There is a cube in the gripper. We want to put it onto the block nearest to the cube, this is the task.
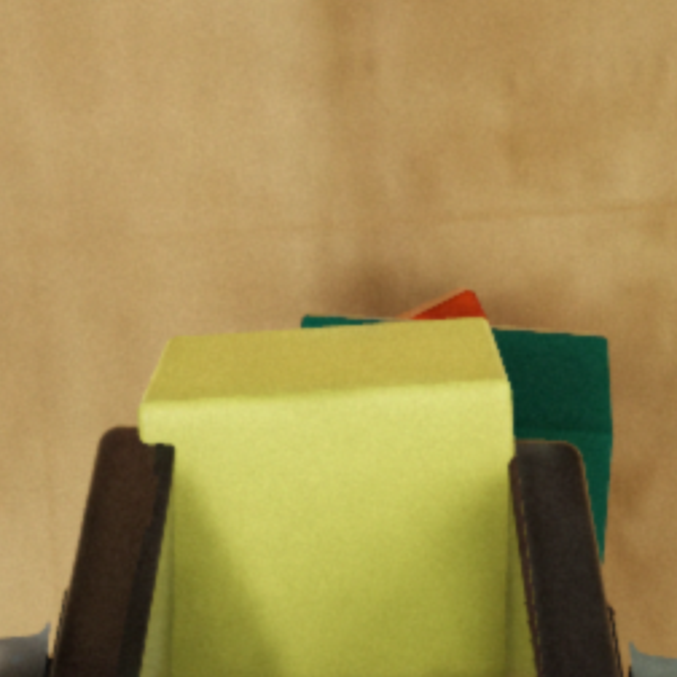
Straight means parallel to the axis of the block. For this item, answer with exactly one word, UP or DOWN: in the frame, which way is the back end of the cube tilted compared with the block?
DOWN

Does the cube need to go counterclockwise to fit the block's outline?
No

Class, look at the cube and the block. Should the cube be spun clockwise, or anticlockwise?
clockwise

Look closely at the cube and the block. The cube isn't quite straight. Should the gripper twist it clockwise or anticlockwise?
clockwise

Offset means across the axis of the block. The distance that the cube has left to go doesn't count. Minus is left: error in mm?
-12.9 mm

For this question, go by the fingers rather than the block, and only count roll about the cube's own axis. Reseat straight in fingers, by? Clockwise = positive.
+5°

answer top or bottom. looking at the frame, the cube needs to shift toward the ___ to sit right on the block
bottom

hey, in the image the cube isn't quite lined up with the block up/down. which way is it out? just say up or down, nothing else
up
